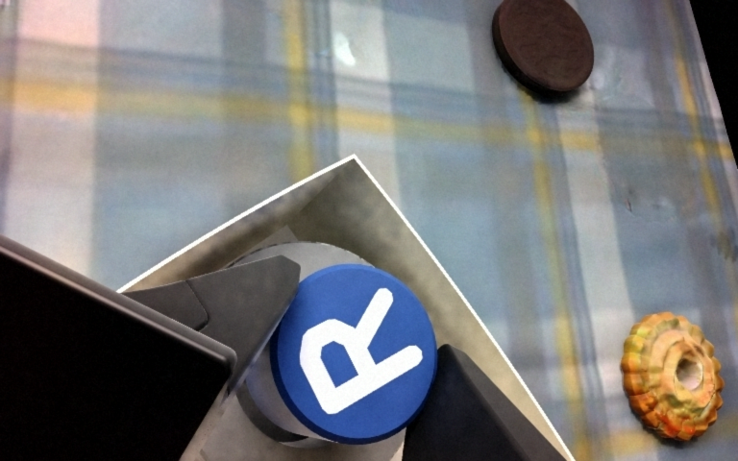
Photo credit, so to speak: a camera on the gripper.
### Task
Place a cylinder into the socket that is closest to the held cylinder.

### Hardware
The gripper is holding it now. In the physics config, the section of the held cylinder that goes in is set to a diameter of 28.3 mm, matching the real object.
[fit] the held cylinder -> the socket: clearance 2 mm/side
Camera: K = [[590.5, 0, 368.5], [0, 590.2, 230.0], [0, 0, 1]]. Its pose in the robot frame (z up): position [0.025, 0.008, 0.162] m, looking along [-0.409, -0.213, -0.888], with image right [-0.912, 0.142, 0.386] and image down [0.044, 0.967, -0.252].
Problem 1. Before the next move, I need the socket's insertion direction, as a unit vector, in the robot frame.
[0.00, 0.00, -1.00]
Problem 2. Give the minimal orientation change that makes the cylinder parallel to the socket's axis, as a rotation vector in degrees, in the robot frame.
[-1, -4, 0]
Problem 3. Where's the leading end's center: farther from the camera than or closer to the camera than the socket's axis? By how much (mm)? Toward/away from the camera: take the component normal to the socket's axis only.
0 mm
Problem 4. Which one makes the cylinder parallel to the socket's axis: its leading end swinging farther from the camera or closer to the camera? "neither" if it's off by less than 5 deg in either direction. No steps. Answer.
neither
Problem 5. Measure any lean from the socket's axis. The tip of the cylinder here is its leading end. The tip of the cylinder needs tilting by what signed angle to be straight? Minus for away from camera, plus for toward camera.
+4°
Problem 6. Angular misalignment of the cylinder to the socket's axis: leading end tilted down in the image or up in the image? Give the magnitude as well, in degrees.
1 deg down
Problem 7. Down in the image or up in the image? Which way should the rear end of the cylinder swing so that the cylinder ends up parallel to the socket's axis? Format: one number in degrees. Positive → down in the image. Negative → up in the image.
1
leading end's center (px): (313, 361)
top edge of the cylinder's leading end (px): (302, 292)
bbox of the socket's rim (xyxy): [231, 286, 381, 447]
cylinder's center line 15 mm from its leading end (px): (333, 356)
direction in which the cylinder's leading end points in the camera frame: [-0.33, 0.26, 0.91]
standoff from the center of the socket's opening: 3 mm
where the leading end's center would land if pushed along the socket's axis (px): (309, 362)
